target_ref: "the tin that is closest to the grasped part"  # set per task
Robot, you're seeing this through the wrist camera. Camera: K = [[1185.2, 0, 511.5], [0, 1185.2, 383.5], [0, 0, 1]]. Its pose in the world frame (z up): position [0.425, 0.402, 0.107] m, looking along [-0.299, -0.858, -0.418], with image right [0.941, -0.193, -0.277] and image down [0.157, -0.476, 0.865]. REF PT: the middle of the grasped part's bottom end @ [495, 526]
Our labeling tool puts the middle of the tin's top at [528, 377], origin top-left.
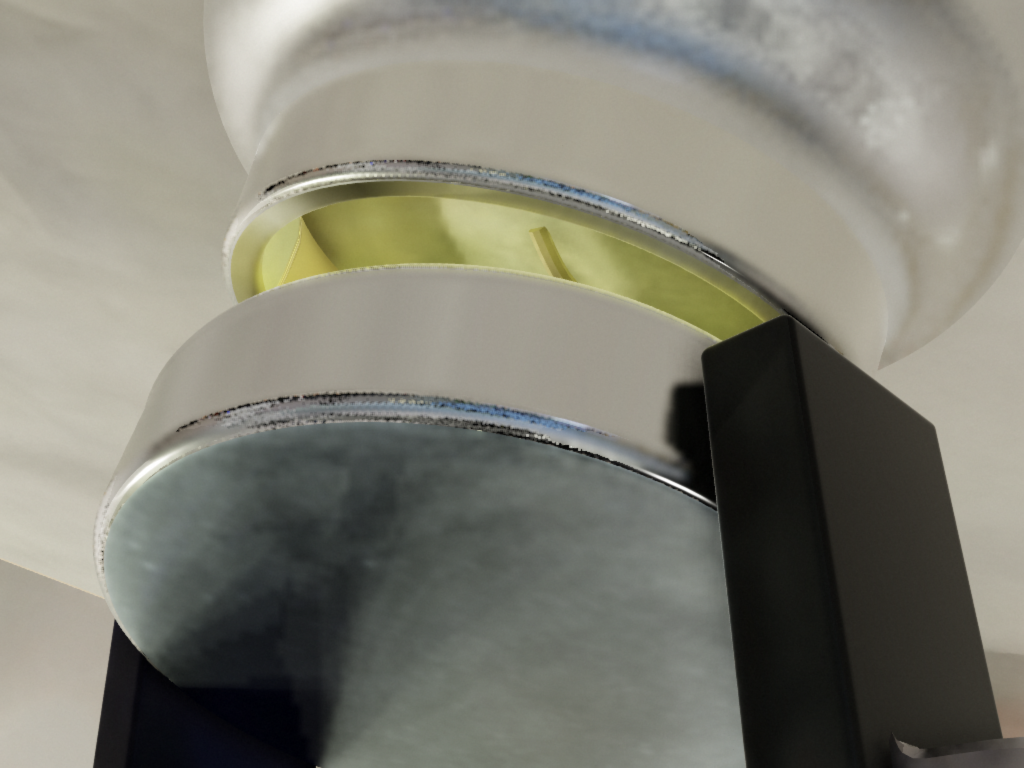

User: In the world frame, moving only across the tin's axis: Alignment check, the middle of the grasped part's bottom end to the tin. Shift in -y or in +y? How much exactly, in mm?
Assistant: +y, 5 mm

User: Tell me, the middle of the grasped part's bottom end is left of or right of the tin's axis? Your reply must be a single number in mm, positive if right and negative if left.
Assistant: 1

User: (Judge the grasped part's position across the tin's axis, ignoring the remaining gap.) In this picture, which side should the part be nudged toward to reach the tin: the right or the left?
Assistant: It should be nudged toward the left.

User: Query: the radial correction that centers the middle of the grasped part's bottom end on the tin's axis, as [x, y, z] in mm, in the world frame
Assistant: [0.3, 4.6, 0.0]

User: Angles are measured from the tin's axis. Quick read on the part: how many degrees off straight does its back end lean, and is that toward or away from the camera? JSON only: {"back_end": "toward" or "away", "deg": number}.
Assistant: {"back_end": "toward", "deg": 16}

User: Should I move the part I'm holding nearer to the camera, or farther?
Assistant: I should move it nearer.

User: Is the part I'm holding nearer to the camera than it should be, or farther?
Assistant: It's farther than it should be.

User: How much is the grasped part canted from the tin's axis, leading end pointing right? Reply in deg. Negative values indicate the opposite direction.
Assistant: -5

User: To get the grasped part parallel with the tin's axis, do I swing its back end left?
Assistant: yes

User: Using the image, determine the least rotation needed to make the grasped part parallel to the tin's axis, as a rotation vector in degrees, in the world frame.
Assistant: [14, -10, 0]
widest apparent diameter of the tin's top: 670 px
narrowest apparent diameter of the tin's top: 298 px
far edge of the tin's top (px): [496, 485]
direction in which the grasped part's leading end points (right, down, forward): [0.16, -0.74, 0.65]
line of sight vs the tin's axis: 65°
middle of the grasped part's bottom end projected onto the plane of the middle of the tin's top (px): [534, 401]
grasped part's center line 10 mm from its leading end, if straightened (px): [462, 633]
